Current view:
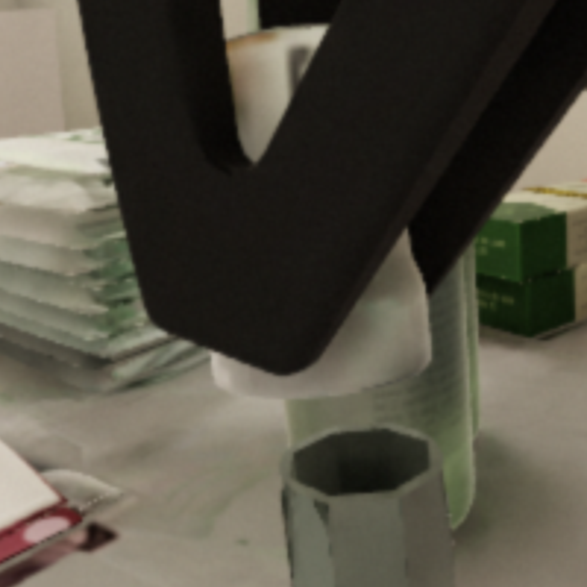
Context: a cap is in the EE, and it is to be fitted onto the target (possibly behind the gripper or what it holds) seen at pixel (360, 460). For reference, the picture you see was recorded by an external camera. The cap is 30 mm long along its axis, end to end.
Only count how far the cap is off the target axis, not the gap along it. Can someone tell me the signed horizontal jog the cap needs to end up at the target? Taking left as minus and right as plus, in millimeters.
+2.6 mm
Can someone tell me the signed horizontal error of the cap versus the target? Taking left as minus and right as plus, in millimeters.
-2.6 mm
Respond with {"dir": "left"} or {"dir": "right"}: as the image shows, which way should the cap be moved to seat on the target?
{"dir": "right"}
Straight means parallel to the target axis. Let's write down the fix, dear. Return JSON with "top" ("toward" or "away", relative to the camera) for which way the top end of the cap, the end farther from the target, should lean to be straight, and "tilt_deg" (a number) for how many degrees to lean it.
{"top": "toward", "tilt_deg": 9}
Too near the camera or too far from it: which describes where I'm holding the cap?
Too near the camera.
